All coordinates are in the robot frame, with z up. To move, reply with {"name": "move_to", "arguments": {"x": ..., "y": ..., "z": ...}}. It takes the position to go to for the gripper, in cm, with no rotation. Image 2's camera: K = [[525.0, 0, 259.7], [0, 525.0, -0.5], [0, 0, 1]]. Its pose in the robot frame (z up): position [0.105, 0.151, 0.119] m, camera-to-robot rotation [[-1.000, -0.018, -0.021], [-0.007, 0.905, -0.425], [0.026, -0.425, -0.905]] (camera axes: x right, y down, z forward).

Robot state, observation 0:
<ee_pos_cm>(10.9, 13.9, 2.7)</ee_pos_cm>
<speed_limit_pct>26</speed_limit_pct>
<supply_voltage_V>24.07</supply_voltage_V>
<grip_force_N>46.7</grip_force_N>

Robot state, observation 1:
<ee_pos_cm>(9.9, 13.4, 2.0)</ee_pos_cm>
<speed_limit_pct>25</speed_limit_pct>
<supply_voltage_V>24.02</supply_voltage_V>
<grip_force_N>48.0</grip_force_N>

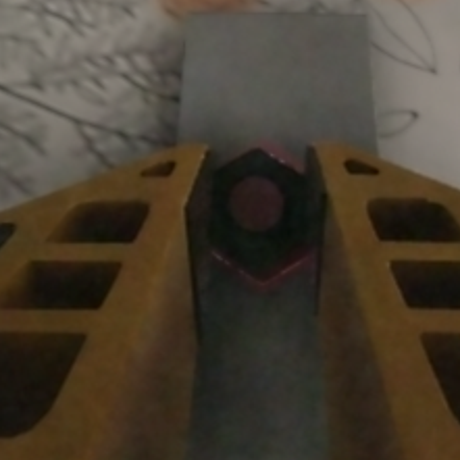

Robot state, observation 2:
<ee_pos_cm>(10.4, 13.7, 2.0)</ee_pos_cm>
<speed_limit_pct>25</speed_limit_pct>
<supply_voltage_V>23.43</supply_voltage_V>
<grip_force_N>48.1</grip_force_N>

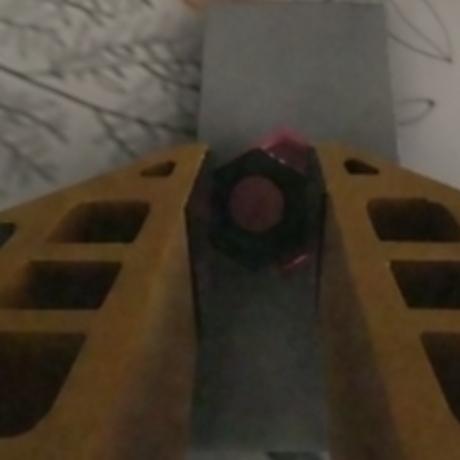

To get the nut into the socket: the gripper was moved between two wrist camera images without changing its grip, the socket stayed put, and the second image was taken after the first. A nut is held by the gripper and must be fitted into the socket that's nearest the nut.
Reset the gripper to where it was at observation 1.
{"name": "move_to", "arguments": {"x": 9.9, "y": 13.4, "z": 2.0}}
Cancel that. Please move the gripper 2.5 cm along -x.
{"name": "move_to", "arguments": {"x": 7.9, "y": 13.7, "z": 2.0}}
